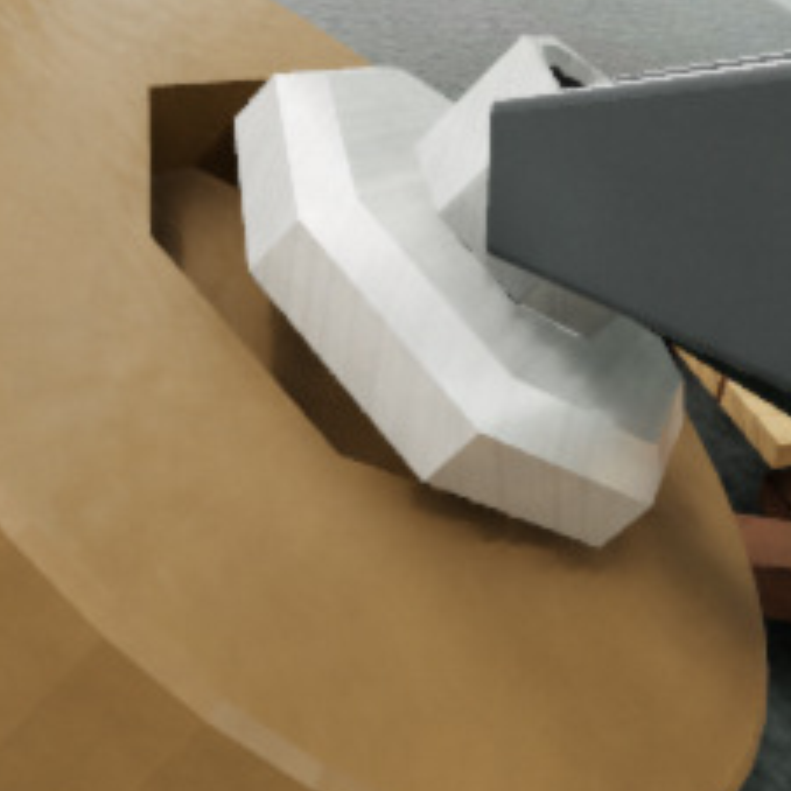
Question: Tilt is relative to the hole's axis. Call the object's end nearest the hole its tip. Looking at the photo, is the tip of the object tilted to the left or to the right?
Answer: To the left.
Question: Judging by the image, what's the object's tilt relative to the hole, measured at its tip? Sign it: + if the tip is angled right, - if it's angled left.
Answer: -2°
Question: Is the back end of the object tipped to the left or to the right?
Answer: right
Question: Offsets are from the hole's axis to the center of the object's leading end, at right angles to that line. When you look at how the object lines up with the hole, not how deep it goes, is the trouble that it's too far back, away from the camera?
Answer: No
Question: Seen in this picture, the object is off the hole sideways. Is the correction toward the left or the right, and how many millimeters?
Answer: Toward the left, 6 mm
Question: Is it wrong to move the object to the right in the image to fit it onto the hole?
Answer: Yes
